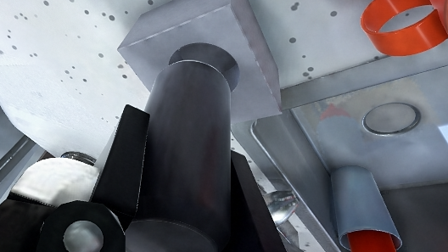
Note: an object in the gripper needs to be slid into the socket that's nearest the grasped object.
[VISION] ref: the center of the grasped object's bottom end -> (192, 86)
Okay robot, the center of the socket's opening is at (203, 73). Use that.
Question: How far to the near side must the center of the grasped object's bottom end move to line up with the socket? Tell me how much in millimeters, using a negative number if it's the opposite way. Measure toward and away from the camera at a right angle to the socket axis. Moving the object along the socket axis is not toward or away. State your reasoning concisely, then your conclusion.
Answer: Leading end at (192, 86), socket at (203, 73)
Gap along the axis ≈ 14.5 mm
Pushed straight in, it lands at (199, 62)
Its miss has a component of 8.9 px to the near side
Scale that way ≈ 1.86 px/mm
Offset = 8.9 / 1.86 = 4.8 mm
So: -4.8
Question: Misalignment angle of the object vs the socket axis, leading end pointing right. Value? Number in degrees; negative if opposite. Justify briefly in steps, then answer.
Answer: Leading end at (192, 86)
50 mm back along its center line: (168, 224)
If it were straight, that would be at (153, 228)
The difference has a component of 12.7 px right
At about 4.37 px/mm, that's 12.7 / 4.37 = 2.9 mm
Its rear end leans asin(2.9 / 50) = 3° that way, so its leading end points left
So: -3
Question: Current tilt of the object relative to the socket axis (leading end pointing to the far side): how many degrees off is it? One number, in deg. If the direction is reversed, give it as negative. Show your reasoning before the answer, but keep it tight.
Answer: Leading end at (192, 86)
50 mm back along its center line: (168, 224)
If it were straight, that would be at (153, 228)
The difference has a component of 6.3 px to the near side
At about 1.72 px/mm, that's 6.3 / 1.72 = 3.7 mm
Its rear end leans asin(3.7 / 50) = 4° that way, so its leading end points to the far side
So: 4
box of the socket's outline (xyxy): [168, 43, 239, 99]
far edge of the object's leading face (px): (187, 109)
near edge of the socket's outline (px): (211, 44)
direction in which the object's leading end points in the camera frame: [0.12, -0.57, 0.81]
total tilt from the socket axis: 5 deg
